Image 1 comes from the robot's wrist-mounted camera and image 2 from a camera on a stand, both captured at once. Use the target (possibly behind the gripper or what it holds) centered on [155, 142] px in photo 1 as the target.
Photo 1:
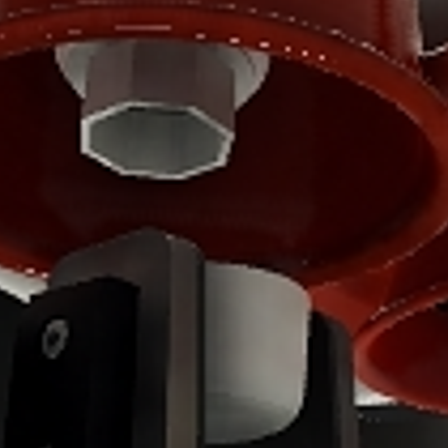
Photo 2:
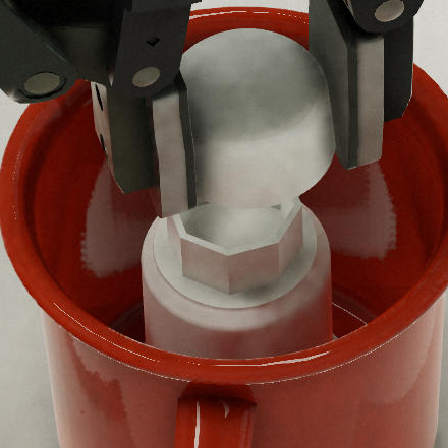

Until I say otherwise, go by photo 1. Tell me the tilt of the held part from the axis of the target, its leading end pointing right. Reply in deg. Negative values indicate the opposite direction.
-1
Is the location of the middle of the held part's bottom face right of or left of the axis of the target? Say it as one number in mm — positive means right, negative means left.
7.8
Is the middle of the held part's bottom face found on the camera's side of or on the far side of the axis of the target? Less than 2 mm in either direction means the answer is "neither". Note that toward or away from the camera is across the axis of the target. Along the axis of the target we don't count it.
Camera's side
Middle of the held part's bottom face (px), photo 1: (197, 303)
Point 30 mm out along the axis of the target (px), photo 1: (142, 317)
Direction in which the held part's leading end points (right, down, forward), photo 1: [0.00, -0.87, 0.49]
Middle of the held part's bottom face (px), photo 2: (248, 140)
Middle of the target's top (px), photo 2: (235, 202)
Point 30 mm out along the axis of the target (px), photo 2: (230, 99)
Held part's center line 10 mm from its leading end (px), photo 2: (246, 105)
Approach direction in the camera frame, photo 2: [0.05, 0.63, 0.78]
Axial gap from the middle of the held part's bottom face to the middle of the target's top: 29.9 mm
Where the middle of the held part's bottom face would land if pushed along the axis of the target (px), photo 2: (252, 242)
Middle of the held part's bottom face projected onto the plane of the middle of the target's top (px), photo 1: (205, 123)
